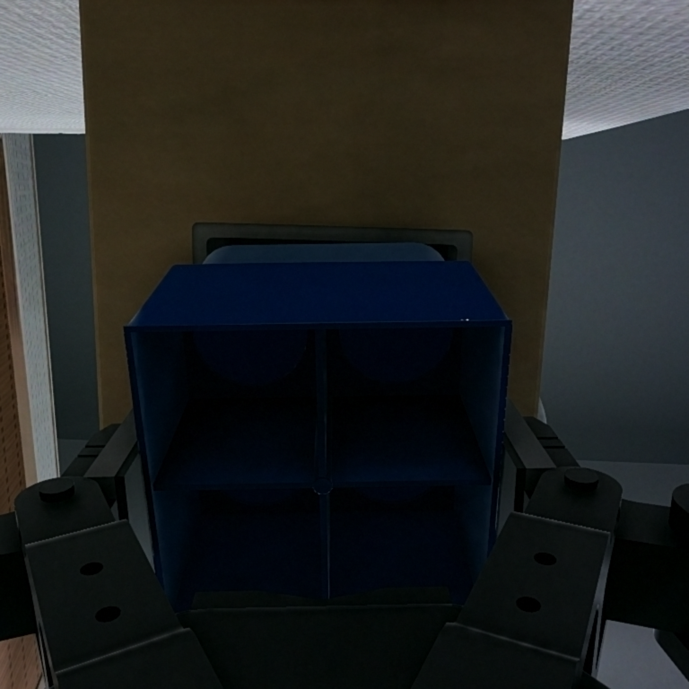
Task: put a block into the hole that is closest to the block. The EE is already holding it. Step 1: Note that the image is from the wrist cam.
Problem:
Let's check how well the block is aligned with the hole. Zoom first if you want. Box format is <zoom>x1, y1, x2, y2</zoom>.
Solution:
<zoom>90, 70, 510, 490</zoom>
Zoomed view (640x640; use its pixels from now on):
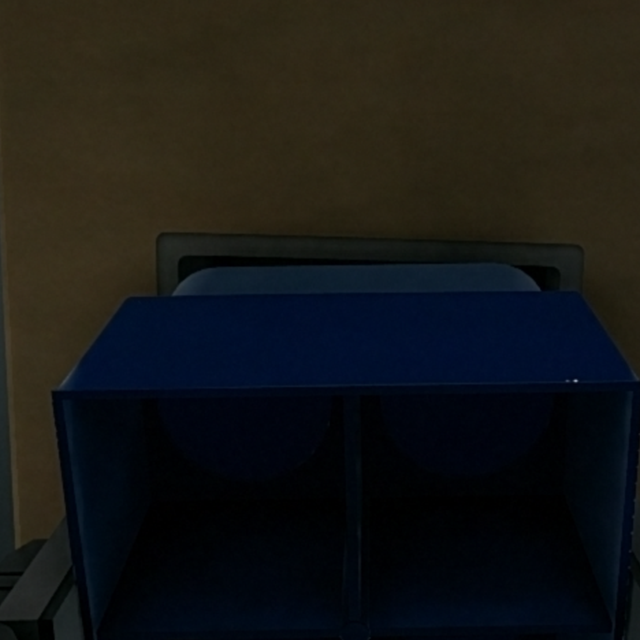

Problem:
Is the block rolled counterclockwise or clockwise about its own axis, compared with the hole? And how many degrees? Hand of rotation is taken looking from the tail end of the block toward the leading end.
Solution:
2° counterclockwise

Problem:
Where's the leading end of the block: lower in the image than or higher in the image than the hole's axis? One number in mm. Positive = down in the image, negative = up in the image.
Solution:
-2.7

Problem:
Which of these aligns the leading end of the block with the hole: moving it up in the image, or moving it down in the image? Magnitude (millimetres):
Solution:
2.7 mm down

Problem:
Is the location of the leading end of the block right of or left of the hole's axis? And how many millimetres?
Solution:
0.0 mm

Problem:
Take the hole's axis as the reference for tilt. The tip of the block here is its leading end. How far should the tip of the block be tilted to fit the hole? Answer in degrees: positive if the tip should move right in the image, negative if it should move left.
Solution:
+4°

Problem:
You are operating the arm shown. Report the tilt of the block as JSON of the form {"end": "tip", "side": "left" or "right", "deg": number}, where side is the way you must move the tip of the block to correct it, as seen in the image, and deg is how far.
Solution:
{"end": "tip", "side": "right", "deg": 4}

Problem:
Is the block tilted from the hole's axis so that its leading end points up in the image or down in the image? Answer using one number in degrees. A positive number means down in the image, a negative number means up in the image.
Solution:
-10

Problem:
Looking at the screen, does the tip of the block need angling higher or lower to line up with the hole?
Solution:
Lower
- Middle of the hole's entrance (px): (363, 447)
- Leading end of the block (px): (360, 441)
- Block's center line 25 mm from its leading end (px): (358, 509)
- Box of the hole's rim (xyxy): [177, 254, 561, 630]
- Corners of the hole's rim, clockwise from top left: (177, 254), (561, 266), (539, 630), (183, 613)
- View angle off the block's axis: 23°
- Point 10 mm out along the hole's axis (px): (358, 461)
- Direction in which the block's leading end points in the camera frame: [-0.02, -0.37, 0.93]

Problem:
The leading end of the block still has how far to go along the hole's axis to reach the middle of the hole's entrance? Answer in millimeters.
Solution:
Hard to tell from nearly end-on: about 4 to 23 mm. A look from the side would settle it.
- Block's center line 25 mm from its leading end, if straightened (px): (345, 481)
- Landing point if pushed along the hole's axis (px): (363, 432)
